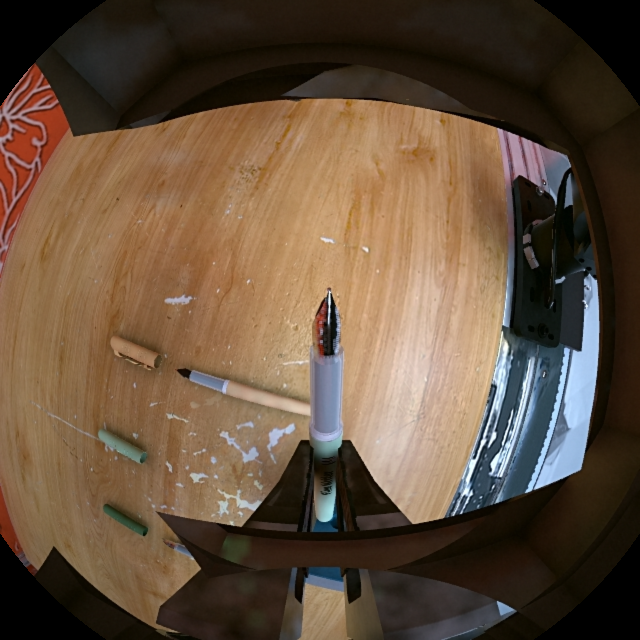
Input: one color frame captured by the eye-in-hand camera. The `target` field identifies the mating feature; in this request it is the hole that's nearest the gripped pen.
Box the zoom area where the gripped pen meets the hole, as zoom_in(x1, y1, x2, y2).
zoom_in(270, 490, 370, 590)
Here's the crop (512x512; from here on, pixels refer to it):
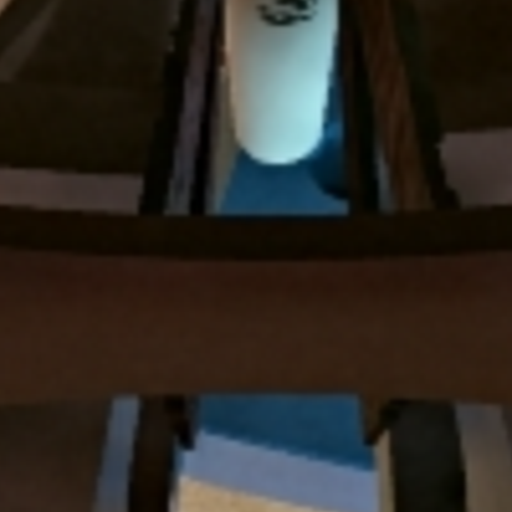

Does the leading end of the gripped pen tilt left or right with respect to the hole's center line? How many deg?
Right, 3 degrees
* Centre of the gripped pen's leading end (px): [278, 130]
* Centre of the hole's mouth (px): [355, 160]
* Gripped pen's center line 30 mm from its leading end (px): [280, 14]
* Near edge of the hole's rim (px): [345, 201]
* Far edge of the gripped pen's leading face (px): [288, 94]
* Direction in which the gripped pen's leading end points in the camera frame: [0.01, 0.90, 0.43]
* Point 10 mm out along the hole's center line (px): [366, 130]
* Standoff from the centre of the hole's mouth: 4.4 mm
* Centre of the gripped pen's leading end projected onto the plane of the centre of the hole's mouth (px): [275, 143]
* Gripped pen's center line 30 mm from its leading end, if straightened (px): [299, 19]
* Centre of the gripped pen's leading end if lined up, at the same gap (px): [360, 147]
